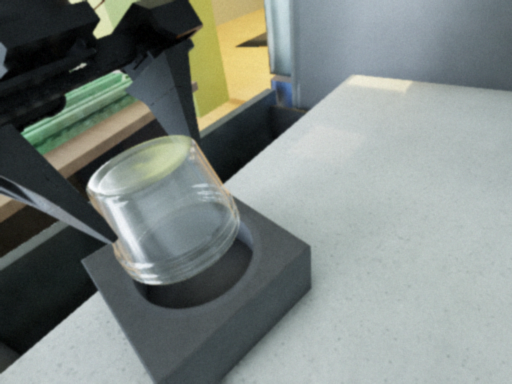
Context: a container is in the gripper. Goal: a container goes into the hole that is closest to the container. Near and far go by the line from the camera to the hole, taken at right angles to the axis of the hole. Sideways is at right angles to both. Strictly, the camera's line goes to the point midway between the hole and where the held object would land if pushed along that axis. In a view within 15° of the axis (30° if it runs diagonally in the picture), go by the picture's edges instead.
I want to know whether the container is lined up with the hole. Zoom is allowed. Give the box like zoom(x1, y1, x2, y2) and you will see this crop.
zoom(30, 110, 300, 380)
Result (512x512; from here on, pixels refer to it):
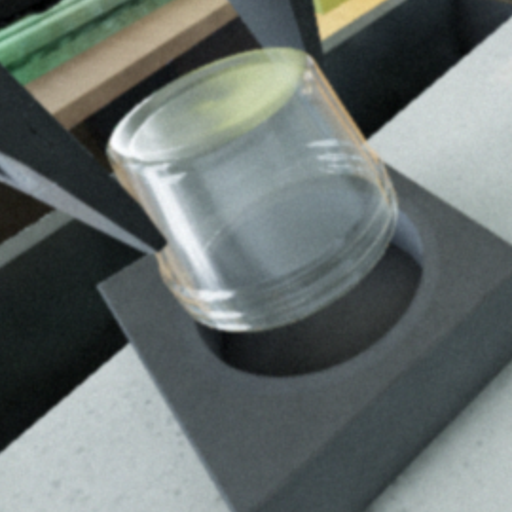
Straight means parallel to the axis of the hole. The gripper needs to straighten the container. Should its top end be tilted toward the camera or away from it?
toward
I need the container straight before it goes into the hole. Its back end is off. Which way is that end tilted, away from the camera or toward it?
Away from the camera.
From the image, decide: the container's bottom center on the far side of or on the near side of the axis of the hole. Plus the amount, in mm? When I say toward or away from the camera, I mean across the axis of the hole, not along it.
8.7 mm to the far side
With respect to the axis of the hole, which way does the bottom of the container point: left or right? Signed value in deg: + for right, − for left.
5.8
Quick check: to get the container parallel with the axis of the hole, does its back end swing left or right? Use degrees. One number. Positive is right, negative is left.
5.8
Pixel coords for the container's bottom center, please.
(292, 241)
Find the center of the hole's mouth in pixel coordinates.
(309, 269)
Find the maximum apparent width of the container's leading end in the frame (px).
232
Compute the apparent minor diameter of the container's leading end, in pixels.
129
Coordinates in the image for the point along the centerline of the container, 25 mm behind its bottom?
(263, 190)
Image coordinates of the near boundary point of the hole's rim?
(347, 360)
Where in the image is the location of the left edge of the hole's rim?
(194, 319)
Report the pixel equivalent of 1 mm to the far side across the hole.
2.0
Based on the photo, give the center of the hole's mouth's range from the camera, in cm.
22.2 cm
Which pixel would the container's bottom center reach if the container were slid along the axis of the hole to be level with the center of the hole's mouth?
(298, 256)
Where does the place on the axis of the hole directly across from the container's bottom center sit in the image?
(303, 254)
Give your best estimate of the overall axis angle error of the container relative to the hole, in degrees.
10.3
